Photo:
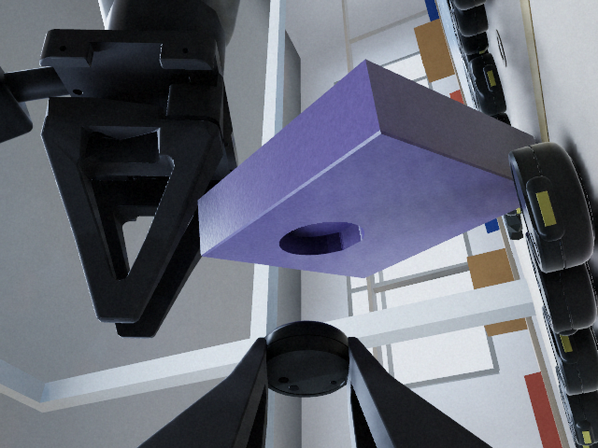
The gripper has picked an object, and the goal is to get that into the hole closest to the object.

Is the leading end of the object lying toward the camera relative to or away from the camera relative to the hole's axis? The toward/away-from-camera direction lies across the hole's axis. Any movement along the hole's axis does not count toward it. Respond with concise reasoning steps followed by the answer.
Leading end at (305, 339), hole at (322, 239)
Gap along the axis ≈ 36.2 mm
Pushed straight in, it lands at (292, 236)
Its miss has a component of 7.7 px toward the camera
Scale that way ≈ 1.05 px/mm
Offset = 7.7 / 1.05 = 7.3 mm
So: toward

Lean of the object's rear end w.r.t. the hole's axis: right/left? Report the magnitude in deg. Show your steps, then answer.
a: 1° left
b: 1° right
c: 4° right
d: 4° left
Leading end at (305, 339)
10 mm back along its center line: (306, 367)
If it were straight, that would be at (309, 371)
The difference has a component of 2.4 px left
At about 3.21 px/mm, that's 2.4 / 3.21 = 0.7 mm
Its rear end leans asin(0.7 / 10) = 4° that way, so its leading end points right
So: d

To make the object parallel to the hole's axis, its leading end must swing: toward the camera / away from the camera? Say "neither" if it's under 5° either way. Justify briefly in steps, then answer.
If it were straight, the object would be seen about 78° from end-on
It's seen about 57° from end-on
Its rear end leans 78 - 57 = 21° toward the camera, so its leading end points away from the camera
So: toward
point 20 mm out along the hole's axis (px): (330, 293)
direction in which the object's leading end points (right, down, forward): [-0.01, -0.72, 0.70]
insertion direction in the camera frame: [-0.12, -0.91, 0.39]
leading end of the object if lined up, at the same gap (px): (337, 340)
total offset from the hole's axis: 12.7 mm
